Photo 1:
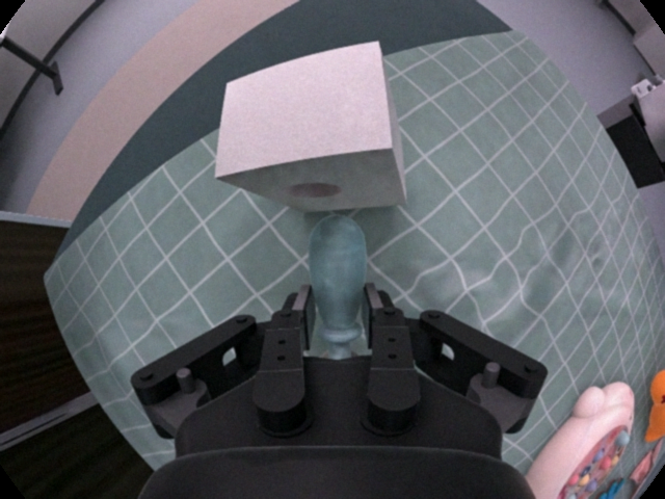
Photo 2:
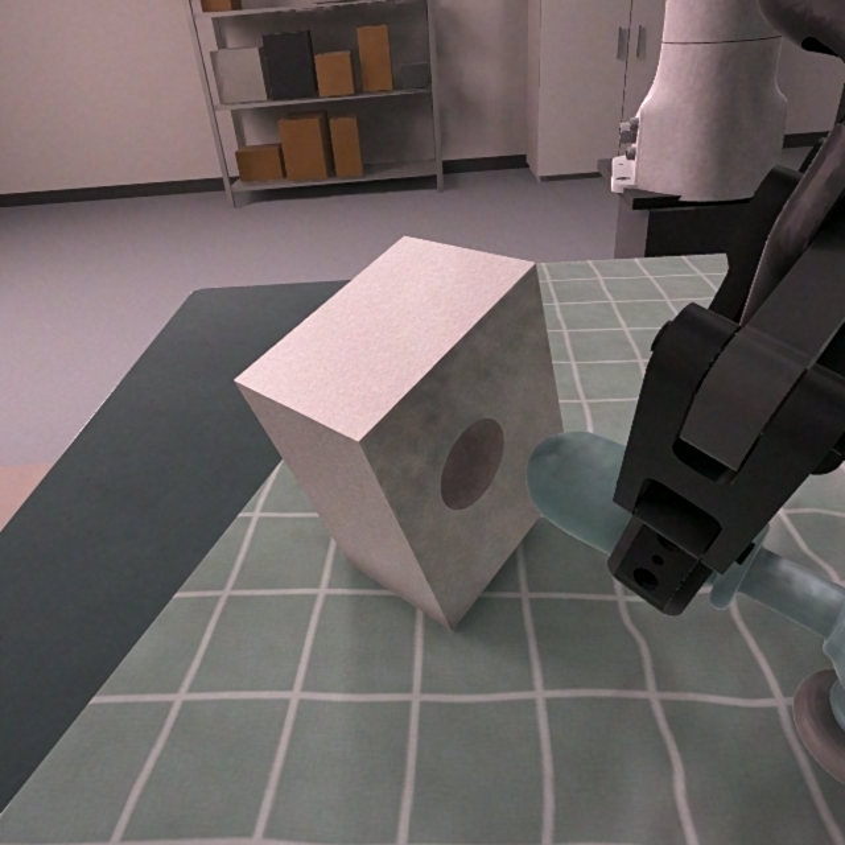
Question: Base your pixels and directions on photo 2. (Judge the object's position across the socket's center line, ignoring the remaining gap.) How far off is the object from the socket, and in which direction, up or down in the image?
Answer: 9.9 mm up

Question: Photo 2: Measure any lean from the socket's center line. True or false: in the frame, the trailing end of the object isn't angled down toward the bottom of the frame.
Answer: False

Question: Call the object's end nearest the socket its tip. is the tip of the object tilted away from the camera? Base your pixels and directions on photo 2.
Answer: no

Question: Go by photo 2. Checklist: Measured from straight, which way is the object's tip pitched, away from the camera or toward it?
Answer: The tip is pitched 5° toward the camera.

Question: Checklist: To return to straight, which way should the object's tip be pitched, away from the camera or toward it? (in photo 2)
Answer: The tip should be pitched 5° away from the camera.

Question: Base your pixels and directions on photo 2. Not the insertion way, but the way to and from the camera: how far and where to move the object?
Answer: 7.7 mm closer to the camera
